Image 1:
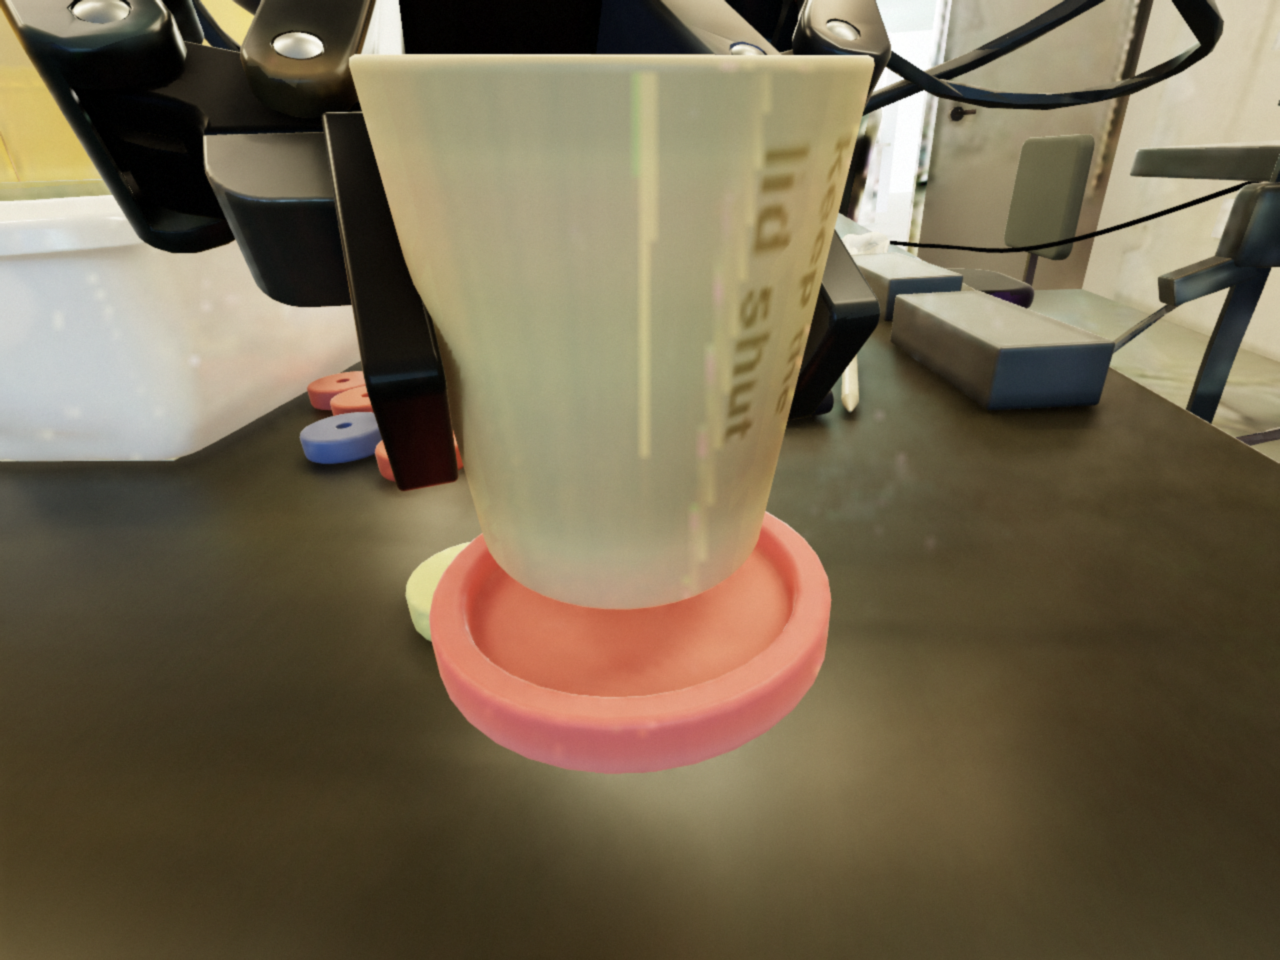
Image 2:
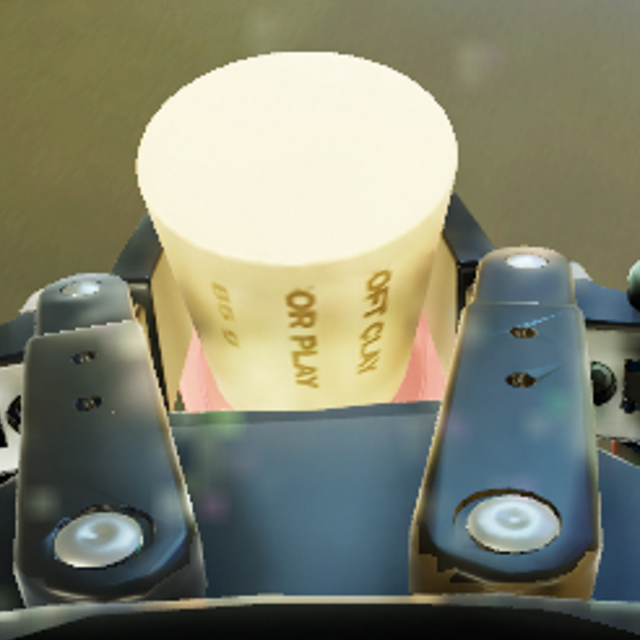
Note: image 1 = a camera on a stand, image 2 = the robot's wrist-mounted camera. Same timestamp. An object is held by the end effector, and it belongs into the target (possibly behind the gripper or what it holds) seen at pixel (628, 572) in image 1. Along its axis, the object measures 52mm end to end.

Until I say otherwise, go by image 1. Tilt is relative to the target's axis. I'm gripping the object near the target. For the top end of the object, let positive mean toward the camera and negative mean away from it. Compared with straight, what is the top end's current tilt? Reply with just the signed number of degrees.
7.3
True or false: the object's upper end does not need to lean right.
true
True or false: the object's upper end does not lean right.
false
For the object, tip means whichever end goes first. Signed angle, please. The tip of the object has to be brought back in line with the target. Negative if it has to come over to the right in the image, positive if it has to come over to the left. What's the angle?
-2.6°
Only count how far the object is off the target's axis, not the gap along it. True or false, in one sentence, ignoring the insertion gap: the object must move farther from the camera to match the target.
False, it must not move farther from the camera.
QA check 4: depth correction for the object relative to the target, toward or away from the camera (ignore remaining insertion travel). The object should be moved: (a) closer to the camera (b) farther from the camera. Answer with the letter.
a
